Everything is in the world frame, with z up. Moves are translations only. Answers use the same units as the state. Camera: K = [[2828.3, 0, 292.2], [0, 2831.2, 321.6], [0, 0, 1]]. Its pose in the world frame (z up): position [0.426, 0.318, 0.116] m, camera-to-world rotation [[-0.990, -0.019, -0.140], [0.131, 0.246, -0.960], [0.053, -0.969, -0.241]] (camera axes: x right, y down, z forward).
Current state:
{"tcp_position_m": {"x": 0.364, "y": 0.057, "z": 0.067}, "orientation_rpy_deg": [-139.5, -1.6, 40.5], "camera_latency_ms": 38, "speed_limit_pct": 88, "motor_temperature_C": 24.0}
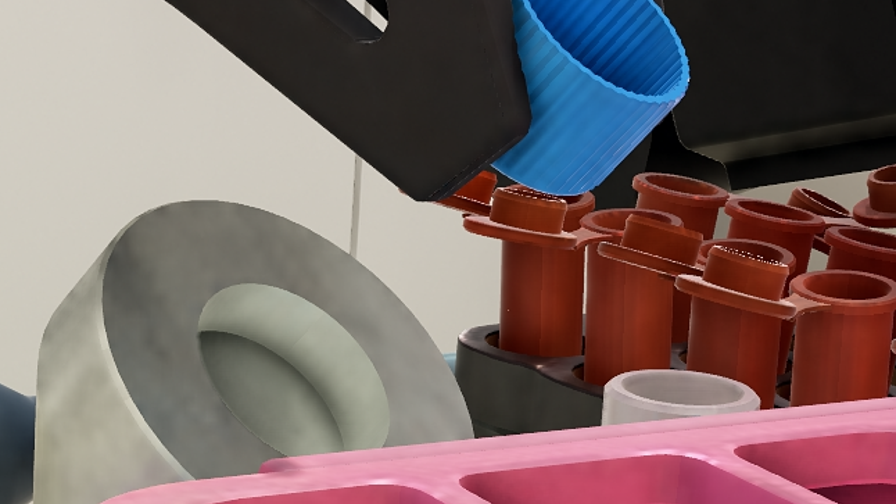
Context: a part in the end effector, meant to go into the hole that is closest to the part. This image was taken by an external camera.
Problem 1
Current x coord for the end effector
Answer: 0.364
